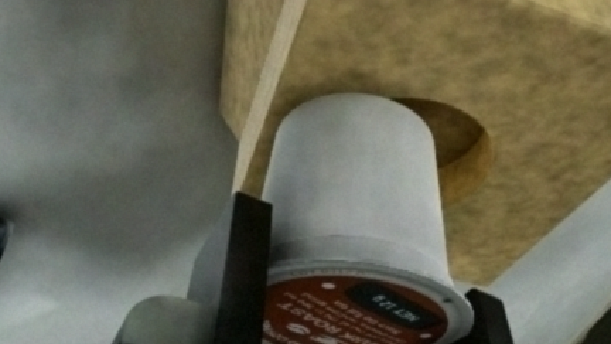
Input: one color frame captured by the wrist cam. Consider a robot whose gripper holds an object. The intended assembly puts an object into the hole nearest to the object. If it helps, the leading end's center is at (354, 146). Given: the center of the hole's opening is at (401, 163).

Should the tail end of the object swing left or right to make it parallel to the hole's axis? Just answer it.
Right

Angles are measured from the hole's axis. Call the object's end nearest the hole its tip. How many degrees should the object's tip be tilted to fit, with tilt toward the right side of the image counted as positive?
-2°

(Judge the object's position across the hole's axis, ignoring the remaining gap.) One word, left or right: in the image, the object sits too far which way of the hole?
left

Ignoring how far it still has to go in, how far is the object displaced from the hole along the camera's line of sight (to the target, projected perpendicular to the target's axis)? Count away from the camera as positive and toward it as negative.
-8.5 mm

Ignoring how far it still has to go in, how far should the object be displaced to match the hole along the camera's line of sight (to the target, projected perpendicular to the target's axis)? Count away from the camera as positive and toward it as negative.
+8.5 mm

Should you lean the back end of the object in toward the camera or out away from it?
toward

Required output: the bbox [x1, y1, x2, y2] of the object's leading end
[276, 89, 434, 191]

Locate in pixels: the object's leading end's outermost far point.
(357, 191)

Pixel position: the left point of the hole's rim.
(311, 164)

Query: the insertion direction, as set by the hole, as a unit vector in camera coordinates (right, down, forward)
[0.03, -0.83, 0.55]

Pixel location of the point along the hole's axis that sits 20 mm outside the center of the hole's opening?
(402, 231)

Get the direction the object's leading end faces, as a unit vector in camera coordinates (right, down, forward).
[0.05, -0.85, 0.52]

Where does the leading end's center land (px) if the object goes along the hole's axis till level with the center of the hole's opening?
(354, 141)

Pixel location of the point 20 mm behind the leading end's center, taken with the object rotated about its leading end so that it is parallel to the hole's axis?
(352, 215)
